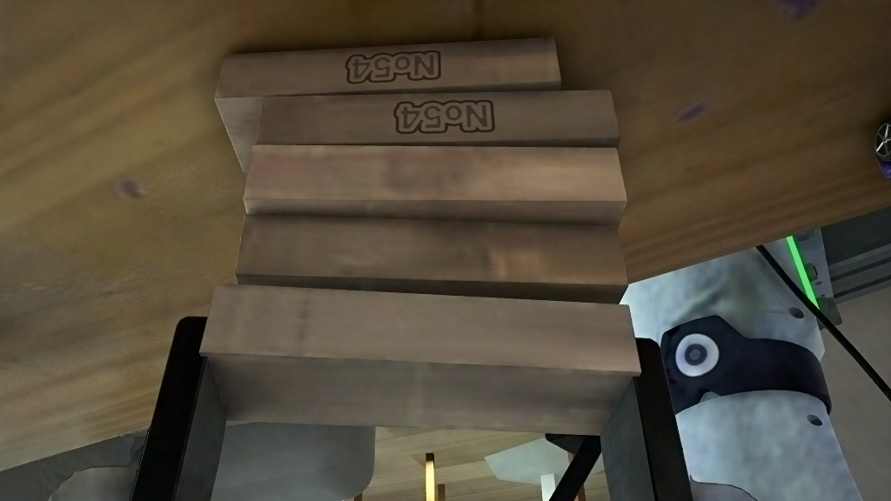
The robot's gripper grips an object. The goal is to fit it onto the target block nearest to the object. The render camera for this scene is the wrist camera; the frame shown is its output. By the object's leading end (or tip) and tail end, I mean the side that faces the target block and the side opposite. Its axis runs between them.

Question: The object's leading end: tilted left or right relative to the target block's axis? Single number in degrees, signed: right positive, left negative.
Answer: +1
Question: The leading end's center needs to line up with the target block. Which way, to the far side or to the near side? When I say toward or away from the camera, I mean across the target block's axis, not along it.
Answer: Far side
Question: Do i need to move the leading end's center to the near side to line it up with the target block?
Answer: No
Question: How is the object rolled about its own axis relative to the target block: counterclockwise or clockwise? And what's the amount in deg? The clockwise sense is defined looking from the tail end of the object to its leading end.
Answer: Clockwise, 1°
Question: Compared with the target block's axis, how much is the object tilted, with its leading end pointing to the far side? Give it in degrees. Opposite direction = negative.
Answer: +4
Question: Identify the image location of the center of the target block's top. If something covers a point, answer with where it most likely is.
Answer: (431, 313)
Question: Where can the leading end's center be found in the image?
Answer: (421, 330)
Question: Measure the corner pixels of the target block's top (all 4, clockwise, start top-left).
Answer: (232, 273), (631, 284), (599, 347), (249, 339)
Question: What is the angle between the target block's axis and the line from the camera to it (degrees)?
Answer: 59°
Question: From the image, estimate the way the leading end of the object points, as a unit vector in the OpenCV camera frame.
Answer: [0.00, -0.77, 0.64]
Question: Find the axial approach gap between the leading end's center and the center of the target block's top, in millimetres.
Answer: 6.3 mm
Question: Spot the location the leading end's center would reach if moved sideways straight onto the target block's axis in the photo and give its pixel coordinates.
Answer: (431, 340)
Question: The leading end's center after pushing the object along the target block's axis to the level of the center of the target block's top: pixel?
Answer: (421, 303)
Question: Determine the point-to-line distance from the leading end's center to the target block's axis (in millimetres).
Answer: 4.4 mm
